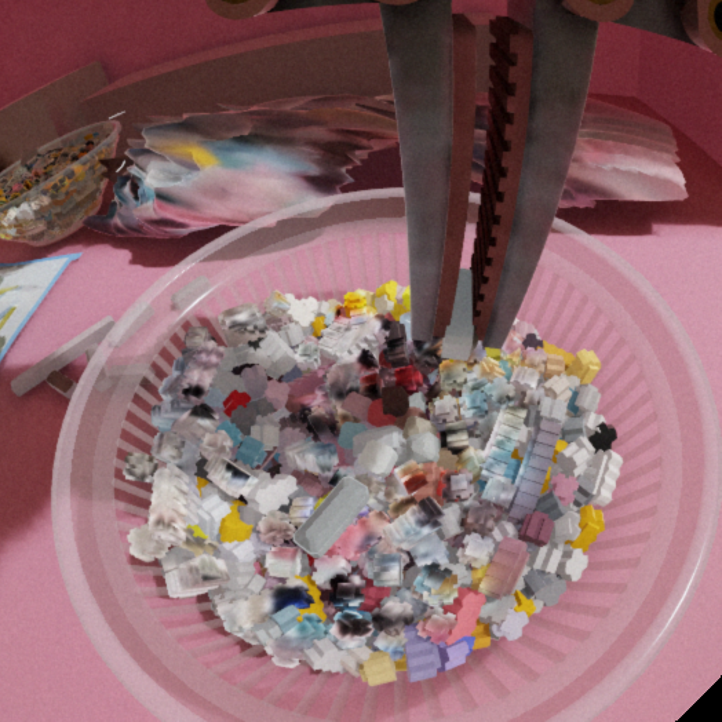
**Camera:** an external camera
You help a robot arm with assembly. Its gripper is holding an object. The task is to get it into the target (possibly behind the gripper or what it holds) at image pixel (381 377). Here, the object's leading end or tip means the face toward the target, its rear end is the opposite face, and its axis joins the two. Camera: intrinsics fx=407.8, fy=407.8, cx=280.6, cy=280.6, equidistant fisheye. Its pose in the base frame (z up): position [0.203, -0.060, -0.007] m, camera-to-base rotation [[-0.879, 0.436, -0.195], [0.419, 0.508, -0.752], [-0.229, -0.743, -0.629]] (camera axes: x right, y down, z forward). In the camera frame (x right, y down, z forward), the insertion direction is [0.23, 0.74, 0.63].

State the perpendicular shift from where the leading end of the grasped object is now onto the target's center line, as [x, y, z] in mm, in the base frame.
[19.6, -1.8, 0.0]

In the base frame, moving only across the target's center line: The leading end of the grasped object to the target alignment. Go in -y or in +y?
-y

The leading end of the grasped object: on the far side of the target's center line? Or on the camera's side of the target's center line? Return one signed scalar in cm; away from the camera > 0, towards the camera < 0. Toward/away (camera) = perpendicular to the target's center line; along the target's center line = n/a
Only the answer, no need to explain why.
+1.1

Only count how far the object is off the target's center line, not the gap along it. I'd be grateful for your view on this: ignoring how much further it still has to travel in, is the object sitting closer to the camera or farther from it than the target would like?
farther

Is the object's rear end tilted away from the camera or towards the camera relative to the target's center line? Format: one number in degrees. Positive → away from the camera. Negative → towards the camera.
-4.8

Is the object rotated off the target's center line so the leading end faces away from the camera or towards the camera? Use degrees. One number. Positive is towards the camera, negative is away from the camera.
-4.8

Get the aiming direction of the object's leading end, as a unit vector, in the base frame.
[-0.01, -0.10, -0.99]

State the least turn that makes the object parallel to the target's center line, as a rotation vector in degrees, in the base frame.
[6, 0, 0]

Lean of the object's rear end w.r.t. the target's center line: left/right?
right

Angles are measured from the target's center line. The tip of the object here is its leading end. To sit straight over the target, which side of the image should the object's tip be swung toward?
Right

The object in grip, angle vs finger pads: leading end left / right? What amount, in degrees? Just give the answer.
0.0°

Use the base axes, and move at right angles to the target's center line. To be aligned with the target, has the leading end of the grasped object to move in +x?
yes
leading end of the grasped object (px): (458, 322)
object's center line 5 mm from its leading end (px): (462, 307)
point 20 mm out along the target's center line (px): (376, 311)
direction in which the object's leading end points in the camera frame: [0.19, 0.68, 0.71]
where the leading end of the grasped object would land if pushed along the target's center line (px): (457, 337)
